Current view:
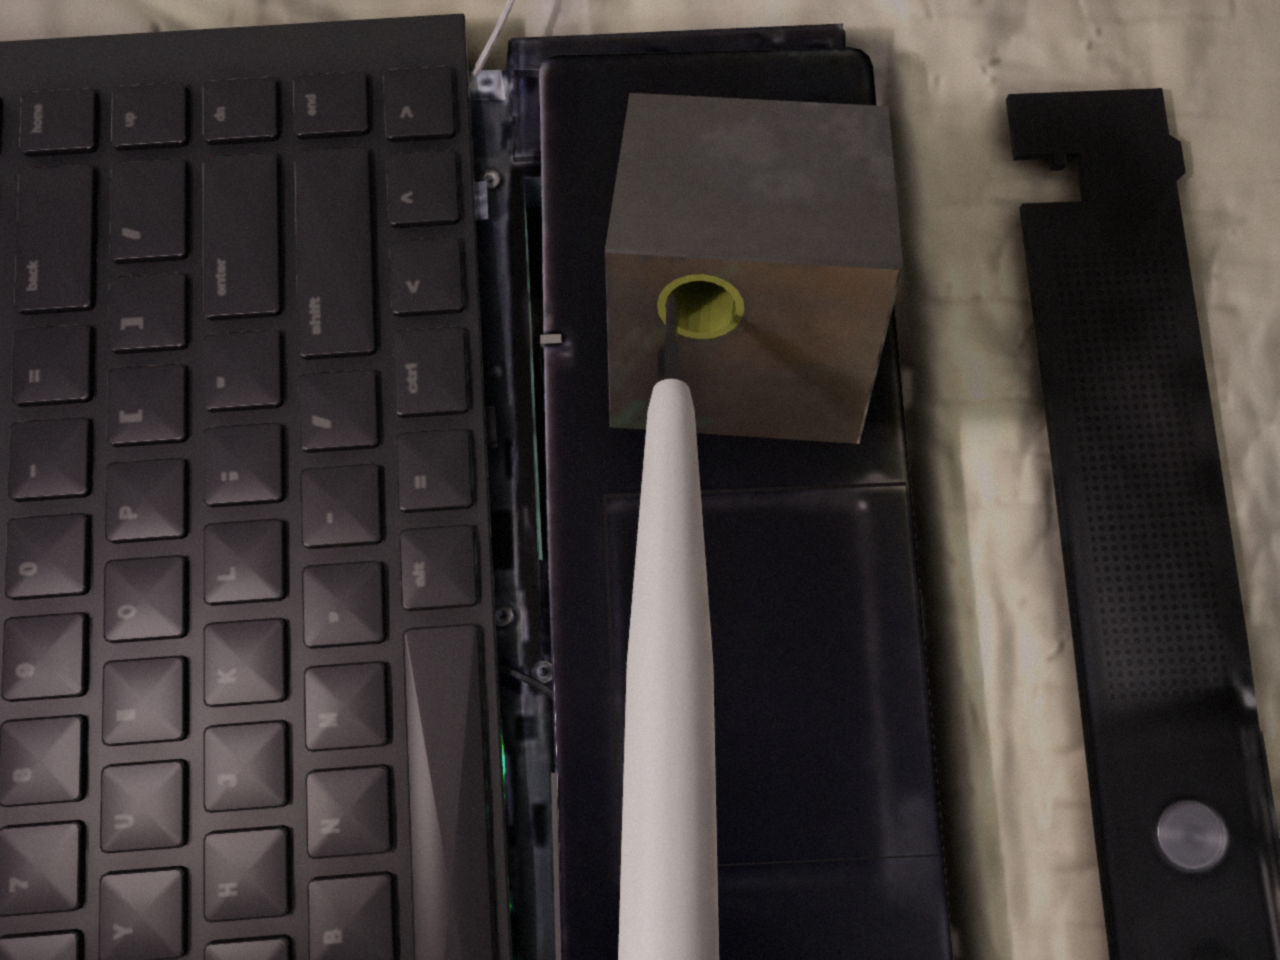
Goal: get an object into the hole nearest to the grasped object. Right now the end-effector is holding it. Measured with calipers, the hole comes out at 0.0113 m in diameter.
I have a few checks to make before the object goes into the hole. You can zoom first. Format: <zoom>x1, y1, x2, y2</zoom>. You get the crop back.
<zoom>570, 220, 850, 500</zoom>
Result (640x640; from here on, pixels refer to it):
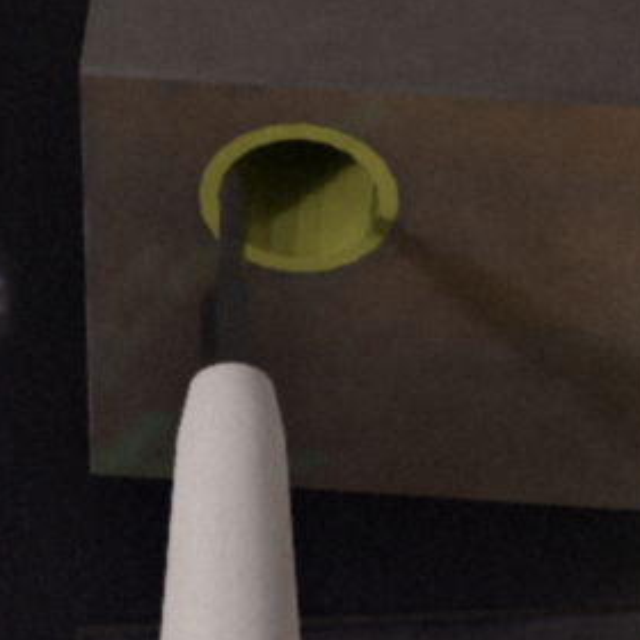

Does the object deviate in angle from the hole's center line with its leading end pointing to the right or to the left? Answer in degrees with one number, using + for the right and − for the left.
-4

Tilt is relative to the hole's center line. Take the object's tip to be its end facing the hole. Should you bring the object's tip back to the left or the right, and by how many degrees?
The right, 4°

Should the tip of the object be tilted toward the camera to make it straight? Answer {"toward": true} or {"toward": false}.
{"toward": false}

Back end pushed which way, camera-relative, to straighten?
Toward the camera.

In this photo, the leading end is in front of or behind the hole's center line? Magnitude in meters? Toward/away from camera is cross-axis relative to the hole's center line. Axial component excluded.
In front, 0.0062 m

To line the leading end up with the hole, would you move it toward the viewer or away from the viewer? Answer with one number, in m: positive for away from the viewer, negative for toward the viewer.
0.0062

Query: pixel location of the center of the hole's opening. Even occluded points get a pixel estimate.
(298, 200)

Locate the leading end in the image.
(232, 168)

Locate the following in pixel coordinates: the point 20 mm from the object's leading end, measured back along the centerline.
(231, 399)

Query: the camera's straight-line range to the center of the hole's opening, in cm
18.0 cm

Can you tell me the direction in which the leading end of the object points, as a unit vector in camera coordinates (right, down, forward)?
[0.02, -0.81, 0.58]

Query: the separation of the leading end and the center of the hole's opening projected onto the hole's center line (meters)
0.0041 m

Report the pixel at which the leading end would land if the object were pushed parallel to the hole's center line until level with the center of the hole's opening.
(236, 126)
